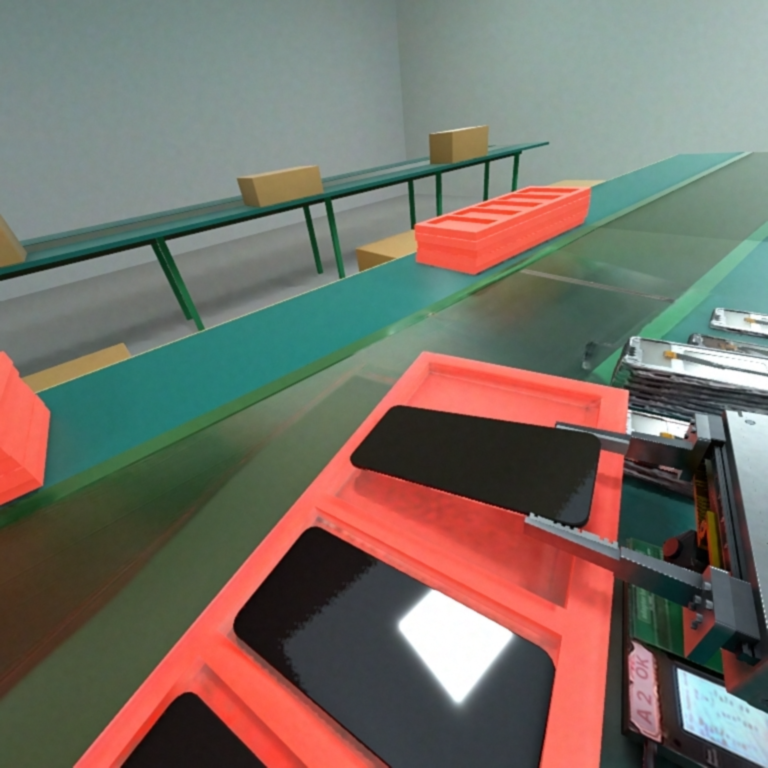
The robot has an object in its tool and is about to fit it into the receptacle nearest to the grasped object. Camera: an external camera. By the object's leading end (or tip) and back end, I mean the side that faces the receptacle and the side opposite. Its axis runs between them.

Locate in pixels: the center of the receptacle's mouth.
(450, 489)

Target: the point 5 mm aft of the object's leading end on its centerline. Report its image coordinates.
(463, 450)

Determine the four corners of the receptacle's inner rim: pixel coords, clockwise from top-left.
(384, 419), (589, 486), (565, 610), (322, 492)

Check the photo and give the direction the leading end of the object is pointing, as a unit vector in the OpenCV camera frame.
[0.25, 0.83, 0.50]

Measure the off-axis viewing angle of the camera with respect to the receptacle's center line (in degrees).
38 degrees

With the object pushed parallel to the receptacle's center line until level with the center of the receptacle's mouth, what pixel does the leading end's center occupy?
(463, 473)

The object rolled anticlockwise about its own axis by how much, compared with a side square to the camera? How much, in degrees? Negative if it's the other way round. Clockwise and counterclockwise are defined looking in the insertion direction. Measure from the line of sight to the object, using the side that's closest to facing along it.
-29

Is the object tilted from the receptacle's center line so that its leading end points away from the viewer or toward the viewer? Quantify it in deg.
Toward, 3 degrees

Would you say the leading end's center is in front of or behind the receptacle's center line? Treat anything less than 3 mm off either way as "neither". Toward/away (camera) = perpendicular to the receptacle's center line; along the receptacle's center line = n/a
Behind

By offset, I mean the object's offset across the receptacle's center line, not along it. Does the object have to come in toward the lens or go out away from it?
in

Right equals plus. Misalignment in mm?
9.8 mm

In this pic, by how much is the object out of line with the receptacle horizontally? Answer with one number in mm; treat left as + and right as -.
-9.8 mm

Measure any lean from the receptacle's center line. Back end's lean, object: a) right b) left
b

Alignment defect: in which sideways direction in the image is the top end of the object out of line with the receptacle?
Left
